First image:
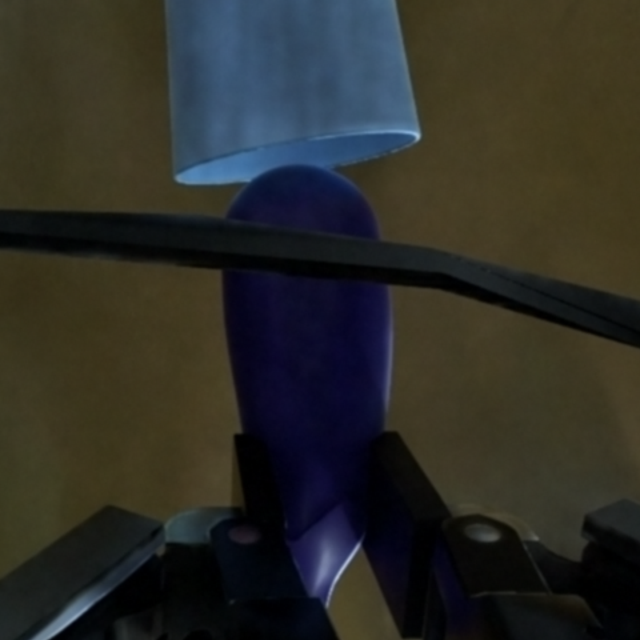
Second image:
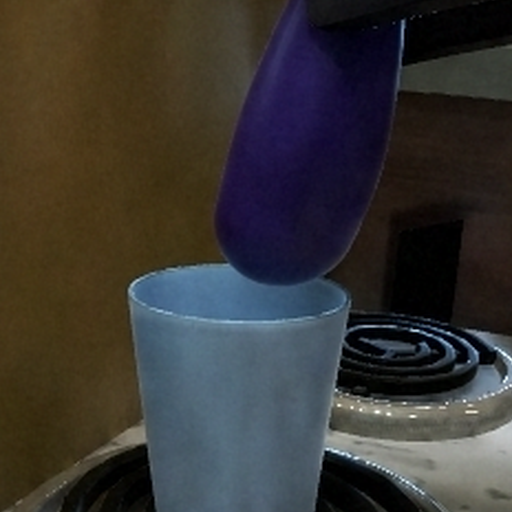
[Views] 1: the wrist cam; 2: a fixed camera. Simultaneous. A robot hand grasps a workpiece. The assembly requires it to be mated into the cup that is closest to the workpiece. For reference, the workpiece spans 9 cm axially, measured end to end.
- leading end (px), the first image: (291, 167)
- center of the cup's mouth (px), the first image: (293, 160)
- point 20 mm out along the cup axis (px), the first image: (305, 260)
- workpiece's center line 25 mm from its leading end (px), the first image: (301, 294)
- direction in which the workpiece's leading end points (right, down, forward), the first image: [-0.07, -1.00, 0.06]
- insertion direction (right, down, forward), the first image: [-0.14, -0.98, -0.13]
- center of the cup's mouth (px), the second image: (240, 288)
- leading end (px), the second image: (265, 282)
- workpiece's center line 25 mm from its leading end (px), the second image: (296, 169)
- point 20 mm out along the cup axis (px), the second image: (244, 196)
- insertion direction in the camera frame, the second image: [-0.08, 0.96, 0.28]
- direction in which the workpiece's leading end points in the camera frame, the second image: [-0.28, 0.91, 0.31]
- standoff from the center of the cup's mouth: 2 mm
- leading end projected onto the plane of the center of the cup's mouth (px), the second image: (265, 292)
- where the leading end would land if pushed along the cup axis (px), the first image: (289, 156)

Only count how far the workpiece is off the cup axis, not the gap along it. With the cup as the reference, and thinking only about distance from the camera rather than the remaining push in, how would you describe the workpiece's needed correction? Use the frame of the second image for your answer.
Further from the camera

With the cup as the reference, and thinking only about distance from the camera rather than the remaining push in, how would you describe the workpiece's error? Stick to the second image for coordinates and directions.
Closer to the camera than the target

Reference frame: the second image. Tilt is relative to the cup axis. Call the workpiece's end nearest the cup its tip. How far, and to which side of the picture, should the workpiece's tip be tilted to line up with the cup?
11.4° to the right

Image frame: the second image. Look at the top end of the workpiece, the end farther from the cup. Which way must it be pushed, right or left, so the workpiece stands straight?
Left

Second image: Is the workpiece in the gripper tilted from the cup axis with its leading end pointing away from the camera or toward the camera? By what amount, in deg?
away, 3.7°
